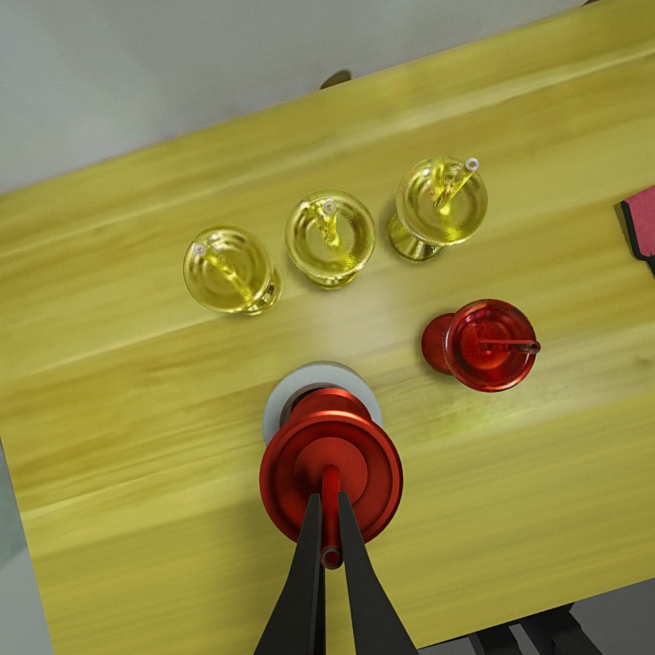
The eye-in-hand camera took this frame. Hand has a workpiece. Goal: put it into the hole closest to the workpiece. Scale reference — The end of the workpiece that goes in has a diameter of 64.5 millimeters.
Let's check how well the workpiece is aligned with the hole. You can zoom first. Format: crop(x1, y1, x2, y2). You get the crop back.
crop(160, 310, 500, 650)
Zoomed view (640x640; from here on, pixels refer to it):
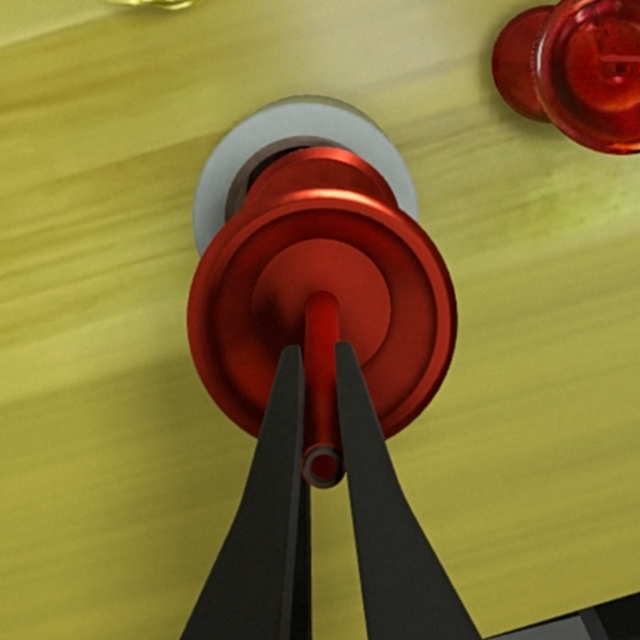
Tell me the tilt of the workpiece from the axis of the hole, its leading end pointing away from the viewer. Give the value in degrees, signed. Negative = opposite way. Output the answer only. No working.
-1
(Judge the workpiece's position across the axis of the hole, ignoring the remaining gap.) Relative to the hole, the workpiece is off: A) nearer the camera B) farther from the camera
A
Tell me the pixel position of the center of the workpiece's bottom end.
[321, 226]
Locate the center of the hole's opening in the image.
[305, 217]
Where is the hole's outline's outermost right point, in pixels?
[376, 222]
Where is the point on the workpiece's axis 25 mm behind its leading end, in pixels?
[321, 250]
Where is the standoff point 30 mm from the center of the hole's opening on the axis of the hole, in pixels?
[302, 238]
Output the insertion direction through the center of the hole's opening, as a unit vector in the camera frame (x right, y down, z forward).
[0.02, 0.03, 1.00]
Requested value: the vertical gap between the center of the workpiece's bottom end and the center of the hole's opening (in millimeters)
34 mm
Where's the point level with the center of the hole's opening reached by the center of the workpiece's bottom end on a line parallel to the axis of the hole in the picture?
[321, 203]
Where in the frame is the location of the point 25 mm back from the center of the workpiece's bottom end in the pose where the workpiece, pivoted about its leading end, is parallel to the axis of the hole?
[320, 248]
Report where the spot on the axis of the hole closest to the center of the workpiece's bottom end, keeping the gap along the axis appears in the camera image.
[302, 242]
